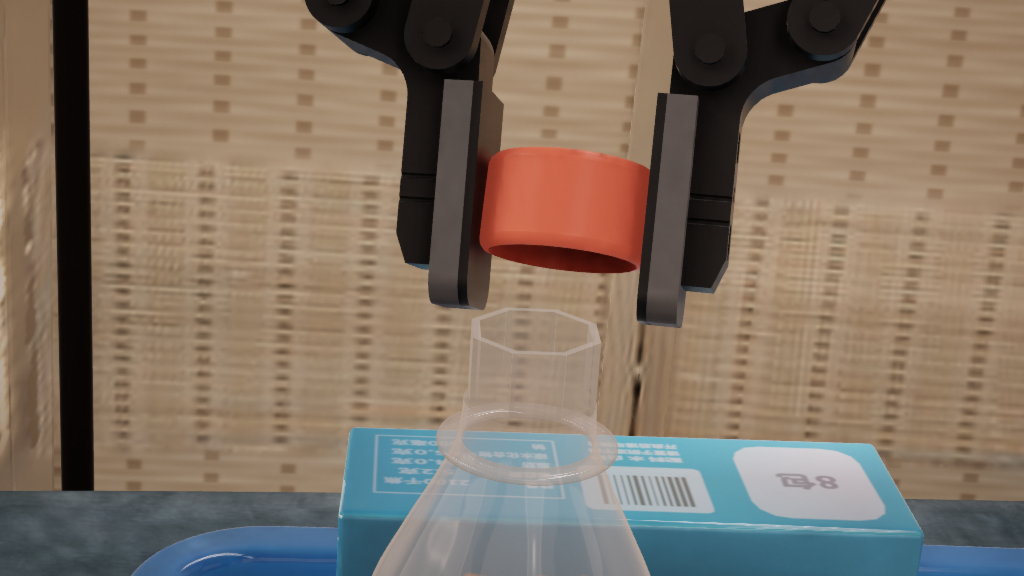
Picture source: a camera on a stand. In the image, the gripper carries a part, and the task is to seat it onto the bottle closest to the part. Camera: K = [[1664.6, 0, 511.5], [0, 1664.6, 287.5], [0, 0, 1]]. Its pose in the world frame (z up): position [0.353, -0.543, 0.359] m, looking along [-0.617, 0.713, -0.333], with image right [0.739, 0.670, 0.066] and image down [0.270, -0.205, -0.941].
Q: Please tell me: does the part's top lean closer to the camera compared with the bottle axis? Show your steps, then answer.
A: If it were straight, the part would be seen about 72° from end-on
It's seen about 99° from end-on
Its top leans 99 - 72 = 27° farther from the camera, so its leading end points closer to the camera
Answer: No
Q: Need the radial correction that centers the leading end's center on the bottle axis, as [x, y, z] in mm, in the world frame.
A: [-4.9, 0.3, 0.0]
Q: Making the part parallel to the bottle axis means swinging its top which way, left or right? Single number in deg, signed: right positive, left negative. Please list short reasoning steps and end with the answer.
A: Leading end at [562, 259]
10 mm back along its center line: [569, 202]
If it were straight, that would be at [566, 203]
The difference has a component of 2.6 px right
At about 5.84 px/mm, that's 2.6 / 5.84 = 0.4 mm
Its top leans asin(0.4 / 10) = 2° that way, so its leading end points left
Answer: -2
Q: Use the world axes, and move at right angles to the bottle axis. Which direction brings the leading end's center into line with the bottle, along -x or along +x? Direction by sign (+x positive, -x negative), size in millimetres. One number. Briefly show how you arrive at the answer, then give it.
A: Move right ≈ -3.6 mm, along [0.77, 0.64, 0.00]
Move farther from the camera ≈ 3.4 mm, along [-0.64, 0.77, 0.00]
x: -3.6 × 0.77 + 3.4 × -0.64 = -4.9 mm
Answer: -4.9
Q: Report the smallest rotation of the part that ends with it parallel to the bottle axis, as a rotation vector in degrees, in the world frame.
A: [23, 15, 0]
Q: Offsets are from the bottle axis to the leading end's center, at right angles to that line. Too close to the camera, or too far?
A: Too close.
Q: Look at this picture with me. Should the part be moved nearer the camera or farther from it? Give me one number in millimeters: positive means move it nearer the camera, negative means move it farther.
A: -3.4 mm
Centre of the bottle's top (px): [536, 330]
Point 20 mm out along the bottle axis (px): [544, 222]
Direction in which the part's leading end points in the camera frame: [-0.13, 0.98, -0.13]
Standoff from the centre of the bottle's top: 14.7 mm
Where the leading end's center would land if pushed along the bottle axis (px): [556, 338]
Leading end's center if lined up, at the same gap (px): [542, 251]
